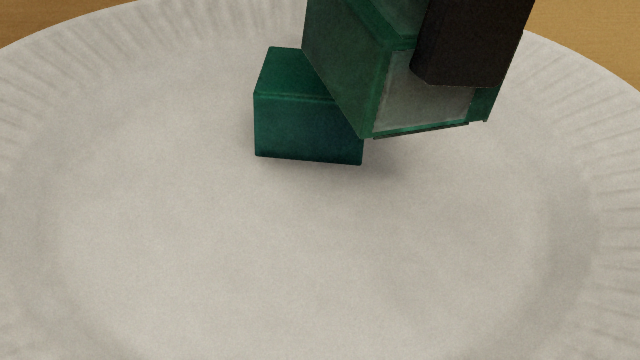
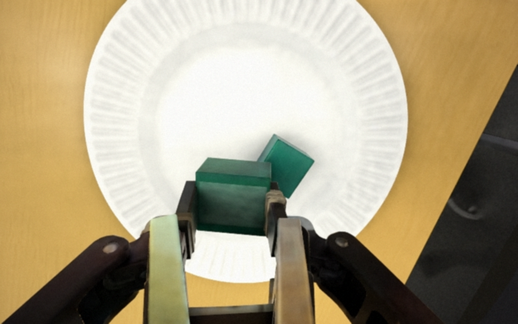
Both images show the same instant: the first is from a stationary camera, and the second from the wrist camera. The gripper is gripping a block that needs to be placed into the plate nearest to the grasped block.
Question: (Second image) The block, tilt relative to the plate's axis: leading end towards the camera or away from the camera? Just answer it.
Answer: Towards
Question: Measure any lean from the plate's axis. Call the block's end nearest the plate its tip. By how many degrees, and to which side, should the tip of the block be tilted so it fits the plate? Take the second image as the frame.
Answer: 7° to the left
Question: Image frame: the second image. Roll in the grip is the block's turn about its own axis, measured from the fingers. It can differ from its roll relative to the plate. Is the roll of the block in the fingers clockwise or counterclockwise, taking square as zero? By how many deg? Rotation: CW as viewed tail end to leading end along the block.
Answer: Clockwise, 1°
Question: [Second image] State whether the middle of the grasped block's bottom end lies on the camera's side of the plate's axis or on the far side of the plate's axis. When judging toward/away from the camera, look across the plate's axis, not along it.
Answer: Far side
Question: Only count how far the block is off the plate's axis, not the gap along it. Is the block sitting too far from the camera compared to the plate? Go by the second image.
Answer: Yes
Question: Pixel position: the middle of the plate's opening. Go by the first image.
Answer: (303, 164)
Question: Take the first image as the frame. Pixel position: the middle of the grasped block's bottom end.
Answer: (390, 86)
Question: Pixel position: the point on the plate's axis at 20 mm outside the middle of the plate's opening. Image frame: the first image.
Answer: (305, 104)
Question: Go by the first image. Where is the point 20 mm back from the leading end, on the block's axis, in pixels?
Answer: (407, 19)
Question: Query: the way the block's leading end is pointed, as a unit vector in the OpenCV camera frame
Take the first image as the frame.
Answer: [-0.14, 0.72, 0.68]
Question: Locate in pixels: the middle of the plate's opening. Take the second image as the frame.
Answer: (246, 144)
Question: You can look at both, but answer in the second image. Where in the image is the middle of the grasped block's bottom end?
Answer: (238, 185)
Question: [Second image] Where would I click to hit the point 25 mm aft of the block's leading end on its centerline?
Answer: (232, 204)
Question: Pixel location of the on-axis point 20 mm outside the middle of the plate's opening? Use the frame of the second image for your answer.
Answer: (246, 151)
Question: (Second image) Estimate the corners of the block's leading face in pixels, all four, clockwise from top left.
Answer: (207, 156), (271, 161), (266, 213), (207, 207)
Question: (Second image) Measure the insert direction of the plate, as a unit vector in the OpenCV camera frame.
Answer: [-0.06, -0.28, 0.96]
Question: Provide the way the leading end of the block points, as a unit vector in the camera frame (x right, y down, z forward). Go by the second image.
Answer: [0.05, -0.32, 0.94]
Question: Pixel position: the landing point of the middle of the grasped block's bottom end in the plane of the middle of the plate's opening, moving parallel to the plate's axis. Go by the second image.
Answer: (238, 173)
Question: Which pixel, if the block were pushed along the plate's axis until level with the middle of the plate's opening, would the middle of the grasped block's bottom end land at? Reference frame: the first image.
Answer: (380, 157)
